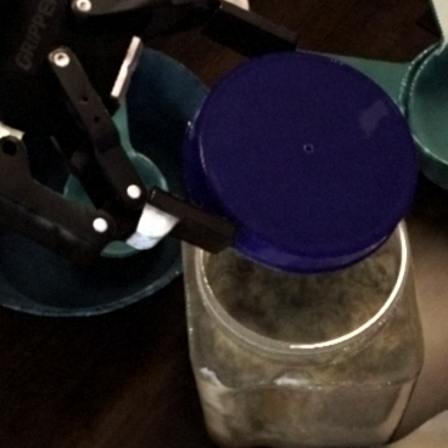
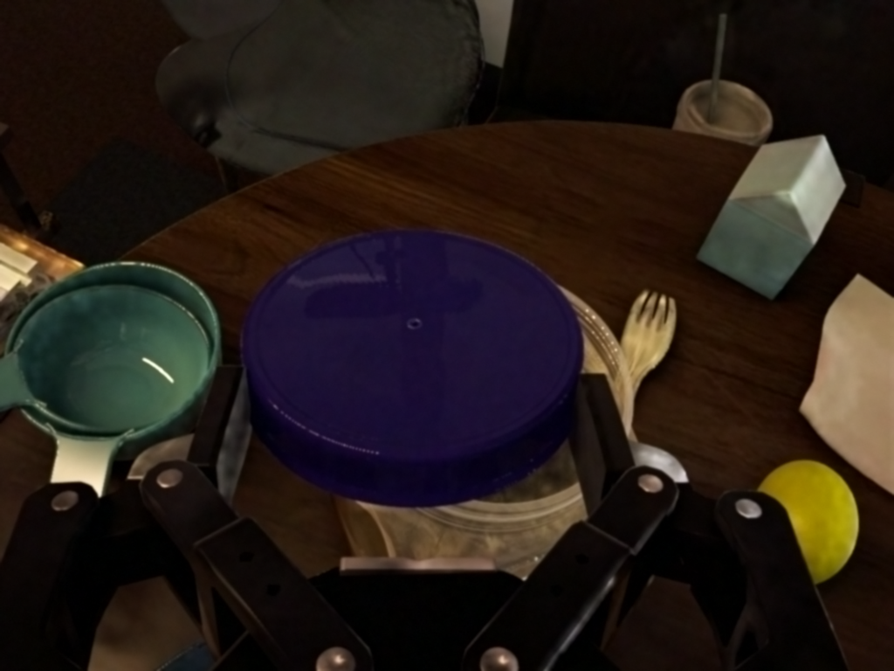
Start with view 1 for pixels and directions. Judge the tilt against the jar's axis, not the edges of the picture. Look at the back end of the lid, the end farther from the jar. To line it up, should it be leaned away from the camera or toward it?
Away
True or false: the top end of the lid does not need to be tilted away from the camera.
False
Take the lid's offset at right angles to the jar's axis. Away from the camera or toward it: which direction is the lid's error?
Away from the camera.
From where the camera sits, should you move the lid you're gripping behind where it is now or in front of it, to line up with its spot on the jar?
In front
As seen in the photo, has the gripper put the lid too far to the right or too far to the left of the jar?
It has put it too far to the left.
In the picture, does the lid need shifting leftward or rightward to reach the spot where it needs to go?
It needs shifting rightward.
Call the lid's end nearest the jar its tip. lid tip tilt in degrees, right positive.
-16.7
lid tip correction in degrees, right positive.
16.7
